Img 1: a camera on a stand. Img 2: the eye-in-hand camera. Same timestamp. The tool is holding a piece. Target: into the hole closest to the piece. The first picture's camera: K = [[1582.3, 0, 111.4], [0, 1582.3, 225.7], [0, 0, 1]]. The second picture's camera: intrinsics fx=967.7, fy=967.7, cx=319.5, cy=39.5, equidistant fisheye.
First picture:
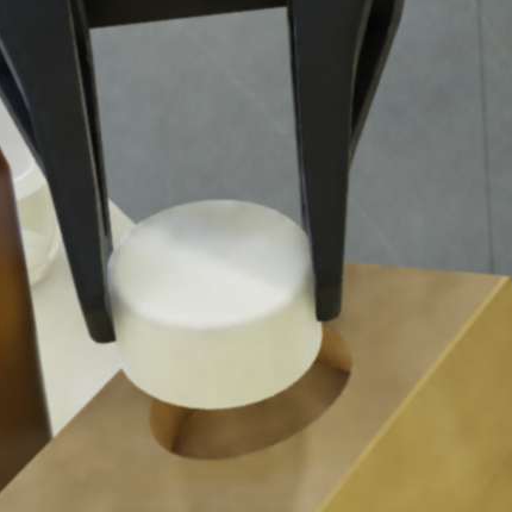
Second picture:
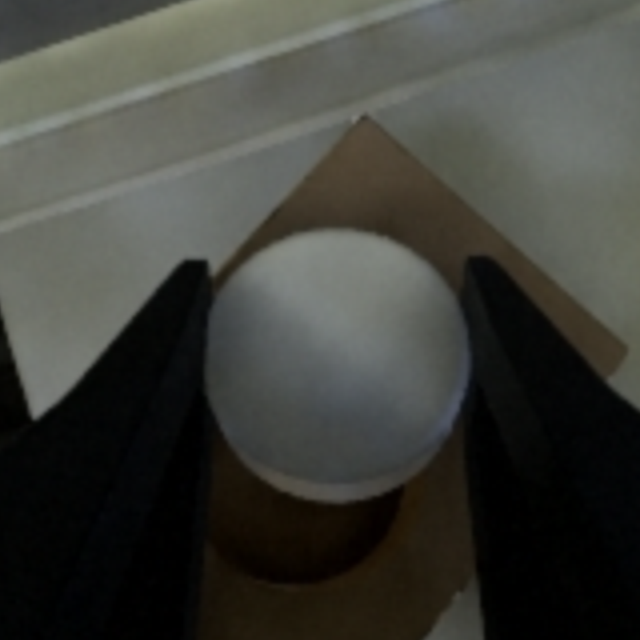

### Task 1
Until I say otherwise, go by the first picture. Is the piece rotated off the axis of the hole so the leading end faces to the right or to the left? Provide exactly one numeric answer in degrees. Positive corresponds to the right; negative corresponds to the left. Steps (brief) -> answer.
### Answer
Leading end at (218, 337)
10 mm back along its center line: (212, 285)
If it were straight, that would be at (194, 283)
The difference has a component of 16.1 px to the right
At about 6.91 px/mm, that's 16.1 / 6.91 = 2.3 mm
Its back end leans asin(2.3 / 10) = 13° that way, so its leading end points to the left
=> -13
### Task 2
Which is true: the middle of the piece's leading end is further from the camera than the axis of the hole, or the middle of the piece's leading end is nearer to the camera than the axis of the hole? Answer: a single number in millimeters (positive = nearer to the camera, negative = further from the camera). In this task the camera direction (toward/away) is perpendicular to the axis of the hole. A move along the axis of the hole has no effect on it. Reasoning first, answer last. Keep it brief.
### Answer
The first picture: leading end at (218, 337), hole at (249, 387)
The second picture: leading end at (336, 382), hole at (309, 473)
Let g be the gap along the axis, d the offset away from the first picture's camera, and s the offset to the right in the first picture
s ≈ -1.2 mm
In the first picture it looks 8.5 mm out along the axis: 0.84 g + 0.54 d = 8.5
In the second picture it looks -11.5 mm across the axis (down is positive): 0.98 d + 0.18 s = -11.5
Solving: g = 17.5 mm, d = -11.5 mm
=> 11.5
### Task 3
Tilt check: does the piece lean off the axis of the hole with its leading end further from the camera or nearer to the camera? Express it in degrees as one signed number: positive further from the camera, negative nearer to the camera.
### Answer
12
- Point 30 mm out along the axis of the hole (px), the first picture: (180, 233)
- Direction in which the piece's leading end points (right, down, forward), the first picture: [0.12, 0.79, 0.60]
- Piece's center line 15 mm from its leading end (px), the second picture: (335, 348)
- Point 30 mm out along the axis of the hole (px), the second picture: (374, 472)
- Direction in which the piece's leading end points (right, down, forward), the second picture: [0.02, 0.57, 0.82]
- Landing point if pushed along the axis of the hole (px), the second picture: (303, 393)
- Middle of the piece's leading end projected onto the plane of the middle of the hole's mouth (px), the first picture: (258, 427)
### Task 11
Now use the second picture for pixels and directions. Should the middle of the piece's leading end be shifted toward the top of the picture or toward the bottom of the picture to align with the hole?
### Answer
Down
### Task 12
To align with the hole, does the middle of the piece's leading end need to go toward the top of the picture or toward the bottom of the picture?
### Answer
Down
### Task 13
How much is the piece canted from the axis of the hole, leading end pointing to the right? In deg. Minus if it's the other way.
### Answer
15
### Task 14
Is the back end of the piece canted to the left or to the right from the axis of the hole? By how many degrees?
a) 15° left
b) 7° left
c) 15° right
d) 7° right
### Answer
a
